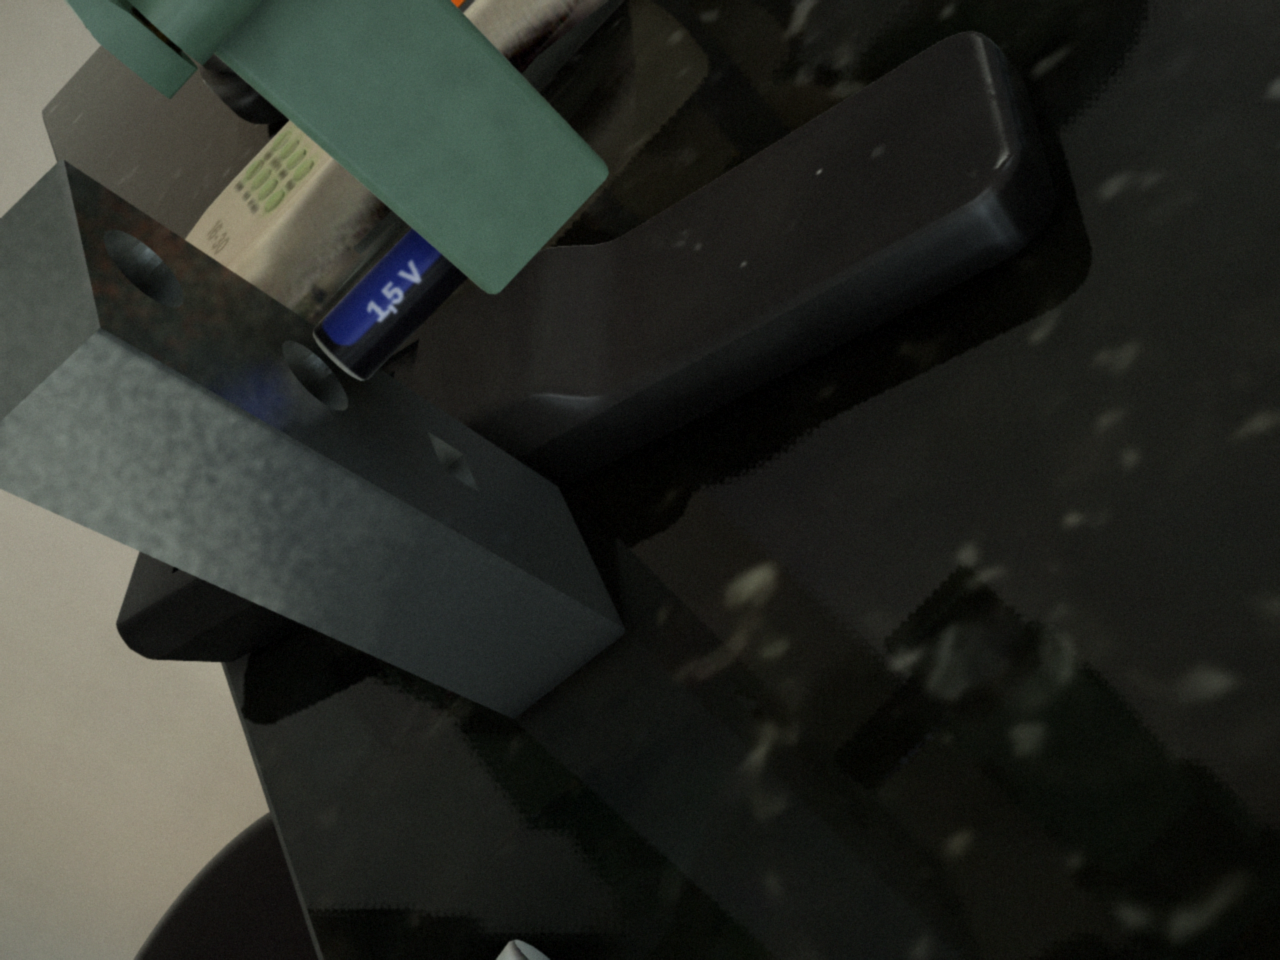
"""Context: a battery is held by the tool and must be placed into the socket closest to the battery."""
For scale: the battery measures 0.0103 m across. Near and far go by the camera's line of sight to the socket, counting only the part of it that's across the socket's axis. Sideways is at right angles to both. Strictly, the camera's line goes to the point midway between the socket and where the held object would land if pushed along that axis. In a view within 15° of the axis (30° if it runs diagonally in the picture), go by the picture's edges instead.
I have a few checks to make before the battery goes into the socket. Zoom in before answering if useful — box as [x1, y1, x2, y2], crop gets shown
[290, 220, 550, 480]
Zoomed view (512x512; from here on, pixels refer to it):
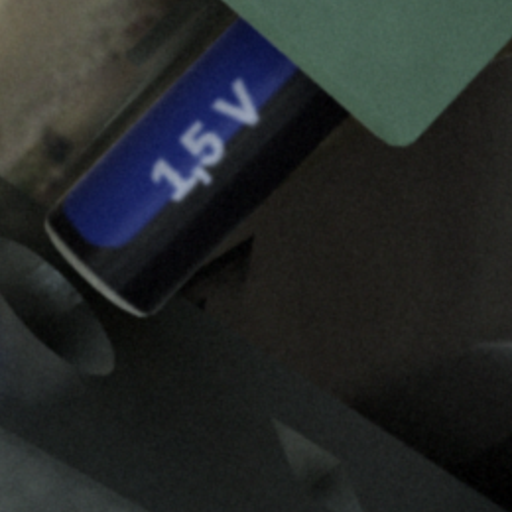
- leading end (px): (90, 273)
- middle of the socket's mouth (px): (50, 306)
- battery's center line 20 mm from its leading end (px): (287, 72)
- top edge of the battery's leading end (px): (37, 222)
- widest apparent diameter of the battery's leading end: 147 px
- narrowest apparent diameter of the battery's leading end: 21 px
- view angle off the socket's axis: 70 deg
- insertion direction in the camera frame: [-0.76, 0.61, 0.24]
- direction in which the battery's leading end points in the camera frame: [-0.71, 0.70, 0.06]
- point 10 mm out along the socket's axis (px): (152, 216)
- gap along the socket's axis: 0.27 cm
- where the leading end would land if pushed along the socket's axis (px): (64, 296)
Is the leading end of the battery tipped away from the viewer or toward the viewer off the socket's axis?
toward
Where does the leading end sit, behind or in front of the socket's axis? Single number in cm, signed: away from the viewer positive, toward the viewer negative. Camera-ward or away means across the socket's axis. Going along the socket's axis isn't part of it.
0.34
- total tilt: 12 deg
